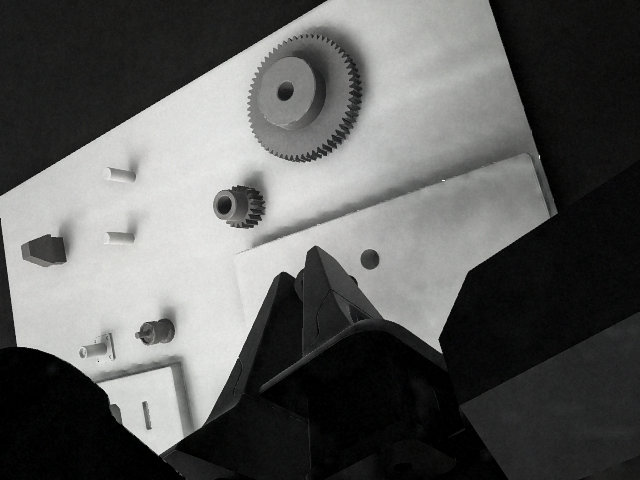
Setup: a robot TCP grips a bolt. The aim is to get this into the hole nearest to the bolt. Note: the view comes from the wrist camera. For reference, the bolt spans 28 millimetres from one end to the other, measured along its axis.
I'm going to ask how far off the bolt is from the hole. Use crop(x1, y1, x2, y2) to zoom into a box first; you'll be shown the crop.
crop(330, 240, 450, 360)
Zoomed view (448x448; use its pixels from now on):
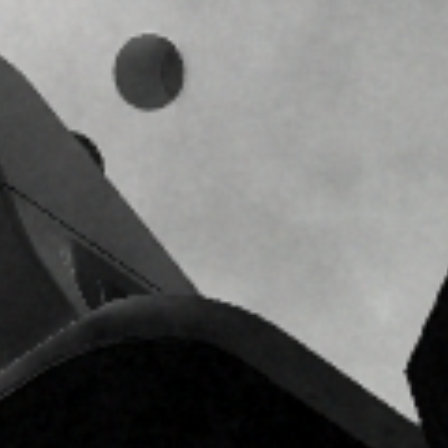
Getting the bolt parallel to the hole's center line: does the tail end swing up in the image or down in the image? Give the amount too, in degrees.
Unclear from this view: probably between 5.0° up and 27.0° down. I'd look again from closer, or from another side.
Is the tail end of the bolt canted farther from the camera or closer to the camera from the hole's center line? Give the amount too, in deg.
Can't tell exactly from this view: somewhere between 16.0° closer and 16.0° farther. I'd look again from closer, or from another side.
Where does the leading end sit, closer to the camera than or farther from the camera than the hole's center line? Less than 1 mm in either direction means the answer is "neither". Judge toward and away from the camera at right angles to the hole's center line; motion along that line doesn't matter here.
closer
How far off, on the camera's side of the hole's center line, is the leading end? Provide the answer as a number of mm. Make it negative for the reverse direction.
5
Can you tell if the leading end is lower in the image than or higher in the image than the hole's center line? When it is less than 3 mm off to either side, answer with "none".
lower
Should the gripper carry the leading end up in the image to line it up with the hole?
yes
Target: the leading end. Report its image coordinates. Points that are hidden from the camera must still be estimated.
[69, 170]
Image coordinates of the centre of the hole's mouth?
[148, 71]
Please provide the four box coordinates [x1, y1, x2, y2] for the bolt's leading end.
[33, 130, 105, 210]
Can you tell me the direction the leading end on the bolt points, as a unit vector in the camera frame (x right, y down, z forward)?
[0.50, 0.09, 0.86]
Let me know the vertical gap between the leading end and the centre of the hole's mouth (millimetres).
33 mm
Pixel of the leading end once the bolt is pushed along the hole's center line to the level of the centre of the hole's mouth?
[194, 156]
